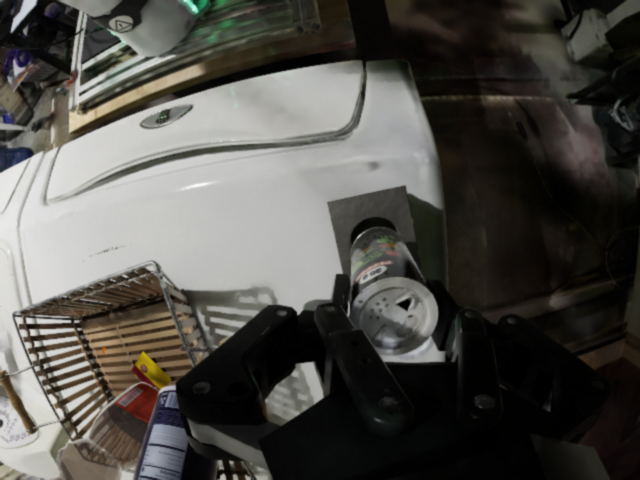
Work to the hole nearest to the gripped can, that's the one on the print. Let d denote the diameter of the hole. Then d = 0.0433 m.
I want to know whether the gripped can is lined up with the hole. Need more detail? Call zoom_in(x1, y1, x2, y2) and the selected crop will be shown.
zoom_in(280, 170, 460, 350)
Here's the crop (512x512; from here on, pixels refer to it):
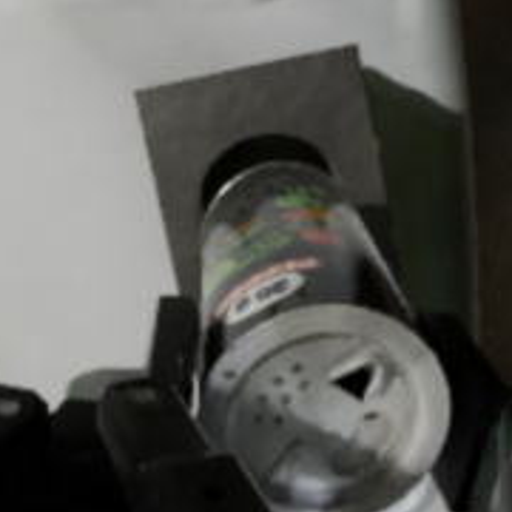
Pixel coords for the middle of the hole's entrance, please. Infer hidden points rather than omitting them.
(272, 210)
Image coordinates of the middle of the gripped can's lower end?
(281, 239)
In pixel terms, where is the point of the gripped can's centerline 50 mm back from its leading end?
(300, 319)
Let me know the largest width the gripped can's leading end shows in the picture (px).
161 px
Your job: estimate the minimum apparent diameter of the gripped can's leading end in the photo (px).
152 px
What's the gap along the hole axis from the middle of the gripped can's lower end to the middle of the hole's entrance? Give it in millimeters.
Can't tell exactly when looking along the axis: probably 26 to 52 mm. A side view would help.
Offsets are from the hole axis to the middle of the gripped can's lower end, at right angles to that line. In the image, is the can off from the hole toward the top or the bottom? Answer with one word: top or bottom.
bottom
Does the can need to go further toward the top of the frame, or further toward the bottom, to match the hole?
Further toward the top
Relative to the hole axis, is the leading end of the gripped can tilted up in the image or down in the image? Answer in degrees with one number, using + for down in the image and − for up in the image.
-8.5
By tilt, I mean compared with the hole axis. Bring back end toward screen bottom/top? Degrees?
Toward screen top, 8.5°
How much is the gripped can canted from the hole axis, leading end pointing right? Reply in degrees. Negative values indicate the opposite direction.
-2.1
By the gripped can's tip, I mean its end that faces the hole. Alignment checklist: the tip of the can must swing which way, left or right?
right
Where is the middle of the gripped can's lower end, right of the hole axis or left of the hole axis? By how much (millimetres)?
Right, 1.1 mm
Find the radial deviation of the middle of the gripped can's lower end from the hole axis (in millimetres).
3.3 mm
